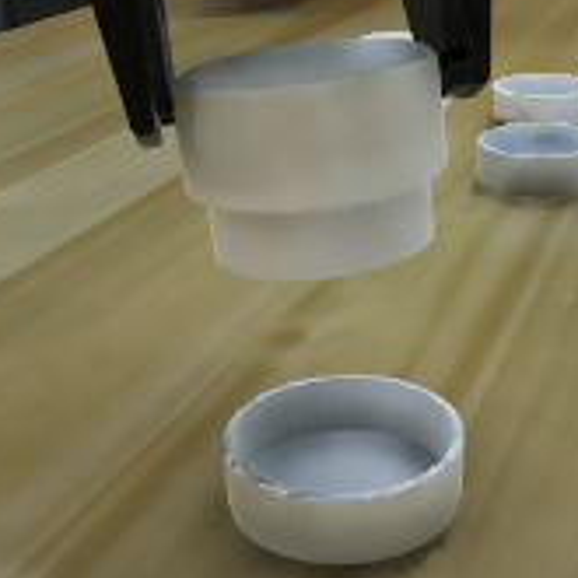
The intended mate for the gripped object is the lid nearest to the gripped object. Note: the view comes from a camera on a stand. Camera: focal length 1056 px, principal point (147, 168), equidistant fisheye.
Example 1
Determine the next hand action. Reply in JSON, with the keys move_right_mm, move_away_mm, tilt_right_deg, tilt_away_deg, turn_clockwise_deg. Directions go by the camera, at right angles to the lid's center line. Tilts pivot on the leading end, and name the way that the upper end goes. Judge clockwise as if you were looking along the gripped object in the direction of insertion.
{"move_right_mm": 1.7, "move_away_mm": -2.2, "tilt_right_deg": 3, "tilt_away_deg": -3, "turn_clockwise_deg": 0}
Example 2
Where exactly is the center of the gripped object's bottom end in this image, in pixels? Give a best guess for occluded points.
(323, 241)
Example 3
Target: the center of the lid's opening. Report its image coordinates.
(343, 430)
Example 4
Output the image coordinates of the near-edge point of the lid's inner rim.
(345, 494)
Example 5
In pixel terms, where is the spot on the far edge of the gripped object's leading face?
(323, 210)
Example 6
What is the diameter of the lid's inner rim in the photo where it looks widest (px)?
222 px
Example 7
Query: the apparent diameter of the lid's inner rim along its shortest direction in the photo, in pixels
116 px
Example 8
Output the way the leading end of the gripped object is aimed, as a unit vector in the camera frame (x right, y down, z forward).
[0.15, 0.96, 0.22]
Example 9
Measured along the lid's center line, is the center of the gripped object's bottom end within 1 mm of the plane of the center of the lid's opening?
no
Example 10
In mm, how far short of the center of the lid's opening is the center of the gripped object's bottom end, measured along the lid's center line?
27.6 mm
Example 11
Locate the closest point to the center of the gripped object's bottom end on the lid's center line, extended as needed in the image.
(337, 246)
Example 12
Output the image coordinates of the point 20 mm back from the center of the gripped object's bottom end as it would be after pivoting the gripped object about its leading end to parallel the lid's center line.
(315, 91)
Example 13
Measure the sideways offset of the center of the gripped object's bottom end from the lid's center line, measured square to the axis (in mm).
2.8 mm
